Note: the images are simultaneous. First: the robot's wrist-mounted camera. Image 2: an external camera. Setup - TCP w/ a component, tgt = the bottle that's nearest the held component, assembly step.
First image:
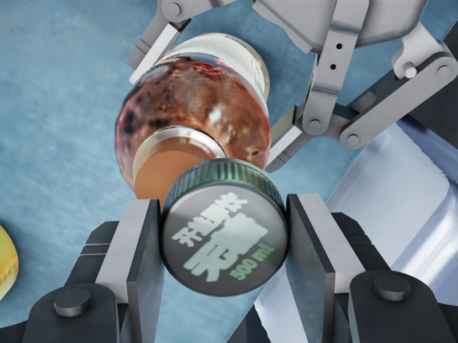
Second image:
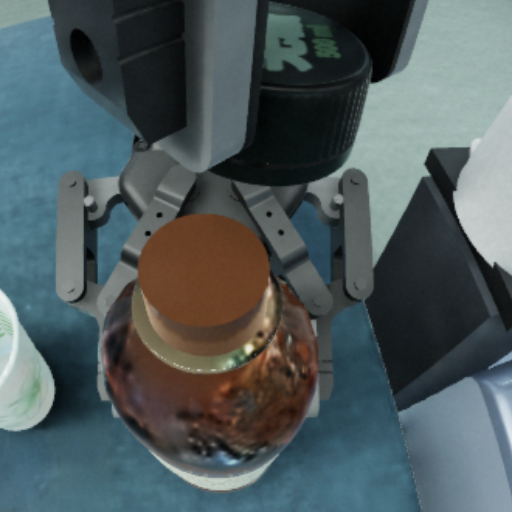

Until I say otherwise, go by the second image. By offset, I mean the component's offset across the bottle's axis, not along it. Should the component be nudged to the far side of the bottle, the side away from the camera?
No
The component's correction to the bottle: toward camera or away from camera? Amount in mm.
Toward camera, 13 mm.
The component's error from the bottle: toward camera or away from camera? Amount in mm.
Away from camera, 13 mm.
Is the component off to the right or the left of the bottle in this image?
The right
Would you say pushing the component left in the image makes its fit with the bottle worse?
No
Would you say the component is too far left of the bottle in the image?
No
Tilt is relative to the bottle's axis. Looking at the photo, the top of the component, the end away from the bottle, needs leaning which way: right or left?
left
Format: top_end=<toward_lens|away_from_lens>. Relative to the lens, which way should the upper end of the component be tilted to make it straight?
top_end=toward_lens
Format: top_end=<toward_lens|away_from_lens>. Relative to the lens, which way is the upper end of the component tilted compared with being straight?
top_end=away_from_lens
